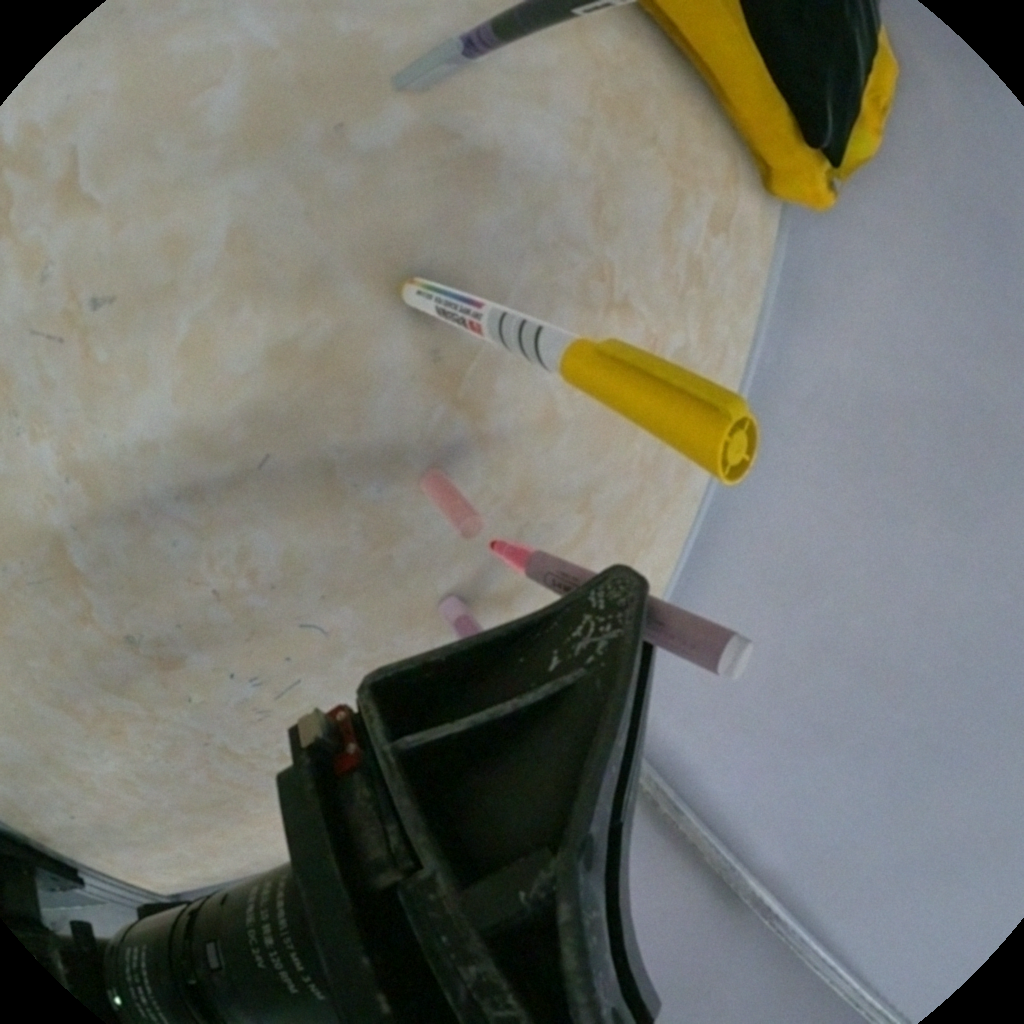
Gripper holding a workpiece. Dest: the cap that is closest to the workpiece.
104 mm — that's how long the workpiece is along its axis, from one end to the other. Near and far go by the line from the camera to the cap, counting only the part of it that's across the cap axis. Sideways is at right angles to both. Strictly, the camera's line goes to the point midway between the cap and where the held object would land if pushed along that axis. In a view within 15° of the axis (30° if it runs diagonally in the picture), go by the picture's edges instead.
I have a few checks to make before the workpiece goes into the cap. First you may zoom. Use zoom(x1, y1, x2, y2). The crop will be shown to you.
zoom(420, 490, 550, 620)
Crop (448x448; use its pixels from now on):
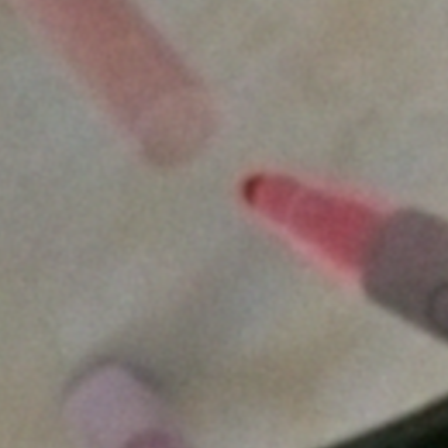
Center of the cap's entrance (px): (180, 130)
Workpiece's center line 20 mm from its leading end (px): (359, 238)
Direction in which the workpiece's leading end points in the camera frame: [-0.63, -0.24, 0.74]
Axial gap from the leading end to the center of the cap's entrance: 16 mm
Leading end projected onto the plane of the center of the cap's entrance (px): (176, 105)
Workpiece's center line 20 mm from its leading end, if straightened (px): (340, 293)

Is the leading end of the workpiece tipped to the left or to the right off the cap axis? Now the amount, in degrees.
15° left

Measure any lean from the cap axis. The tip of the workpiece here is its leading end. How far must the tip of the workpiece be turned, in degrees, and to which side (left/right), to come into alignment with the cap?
15 degrees, right

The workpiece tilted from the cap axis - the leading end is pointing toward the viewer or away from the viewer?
Away

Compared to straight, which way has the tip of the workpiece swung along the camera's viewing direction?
Away from the camera

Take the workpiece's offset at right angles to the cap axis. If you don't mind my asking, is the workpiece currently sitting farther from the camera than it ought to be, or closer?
closer

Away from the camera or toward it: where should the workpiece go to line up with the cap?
Away from it
